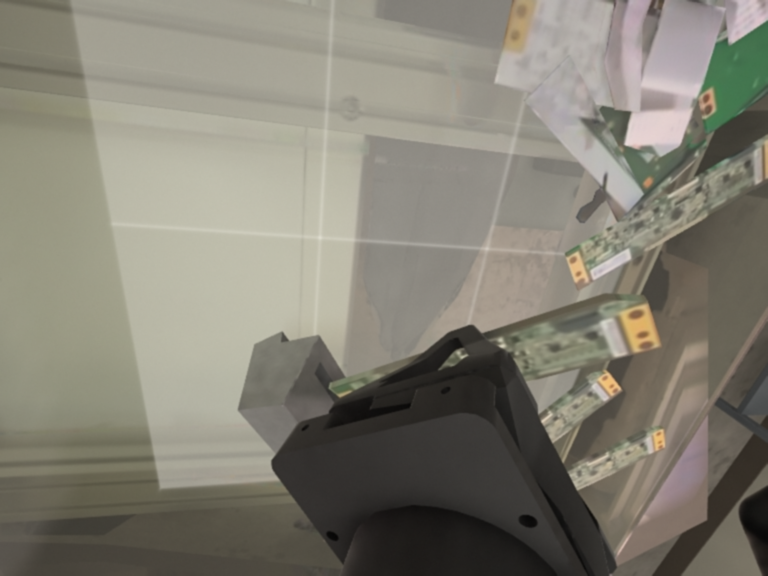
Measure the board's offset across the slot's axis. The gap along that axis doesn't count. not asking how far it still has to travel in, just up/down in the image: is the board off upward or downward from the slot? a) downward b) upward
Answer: a

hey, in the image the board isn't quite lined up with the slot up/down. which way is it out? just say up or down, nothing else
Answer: down

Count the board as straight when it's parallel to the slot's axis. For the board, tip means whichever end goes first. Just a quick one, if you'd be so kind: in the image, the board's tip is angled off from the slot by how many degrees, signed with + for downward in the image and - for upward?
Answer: +8°

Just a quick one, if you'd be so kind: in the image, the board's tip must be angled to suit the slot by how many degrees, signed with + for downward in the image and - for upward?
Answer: -8°

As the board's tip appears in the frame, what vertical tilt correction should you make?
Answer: Tip tilted up

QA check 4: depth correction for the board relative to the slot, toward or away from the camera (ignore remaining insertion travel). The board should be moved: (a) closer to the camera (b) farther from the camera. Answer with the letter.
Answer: a

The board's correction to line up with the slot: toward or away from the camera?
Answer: Toward

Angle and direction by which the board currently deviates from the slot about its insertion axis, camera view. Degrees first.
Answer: 8° counterclockwise

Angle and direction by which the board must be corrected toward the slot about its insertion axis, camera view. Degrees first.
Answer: 8° clockwise

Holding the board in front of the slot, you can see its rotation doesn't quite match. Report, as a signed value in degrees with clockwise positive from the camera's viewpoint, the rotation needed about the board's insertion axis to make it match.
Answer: +8 degrees

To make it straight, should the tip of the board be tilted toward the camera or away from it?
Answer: The tip should be tilted 7° toward the camera.

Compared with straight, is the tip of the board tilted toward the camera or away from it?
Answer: The tip is tilted 7° away from the camera.
